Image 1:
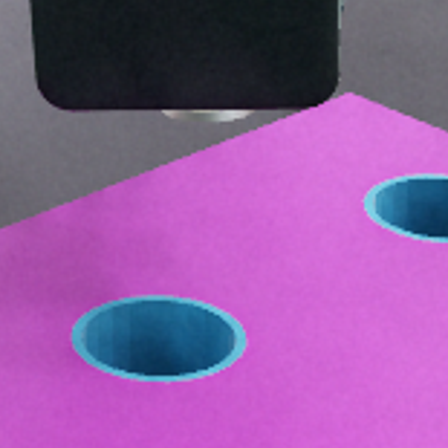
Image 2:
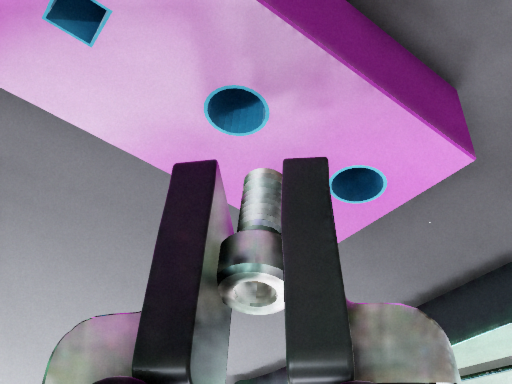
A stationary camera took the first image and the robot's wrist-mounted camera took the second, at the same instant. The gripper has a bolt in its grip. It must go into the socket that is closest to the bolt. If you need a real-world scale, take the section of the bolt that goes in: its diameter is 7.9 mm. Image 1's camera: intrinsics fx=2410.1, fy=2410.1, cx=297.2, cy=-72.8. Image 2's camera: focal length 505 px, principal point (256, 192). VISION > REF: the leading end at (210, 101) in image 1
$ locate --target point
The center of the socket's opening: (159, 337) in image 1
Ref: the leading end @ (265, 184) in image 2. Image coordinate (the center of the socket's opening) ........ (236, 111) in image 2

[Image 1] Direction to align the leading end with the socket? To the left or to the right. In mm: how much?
left, 3.2 mm
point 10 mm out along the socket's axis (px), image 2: (231, 147)
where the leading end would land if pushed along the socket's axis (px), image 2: (270, 122)
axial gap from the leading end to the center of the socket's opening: 16.7 mm

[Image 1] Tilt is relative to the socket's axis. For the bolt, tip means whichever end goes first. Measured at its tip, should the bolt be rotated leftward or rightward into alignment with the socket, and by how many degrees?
Leftward, 5°

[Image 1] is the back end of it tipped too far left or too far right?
left

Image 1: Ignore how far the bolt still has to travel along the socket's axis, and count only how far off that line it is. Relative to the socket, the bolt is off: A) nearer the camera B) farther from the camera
B

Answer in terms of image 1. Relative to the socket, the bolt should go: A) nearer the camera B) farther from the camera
A
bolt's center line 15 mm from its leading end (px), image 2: (259, 249)
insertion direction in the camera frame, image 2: [0.07, -0.76, 0.65]
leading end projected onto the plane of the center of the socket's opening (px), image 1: (201, 298)
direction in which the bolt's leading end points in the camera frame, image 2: [0.08, -0.71, 0.70]
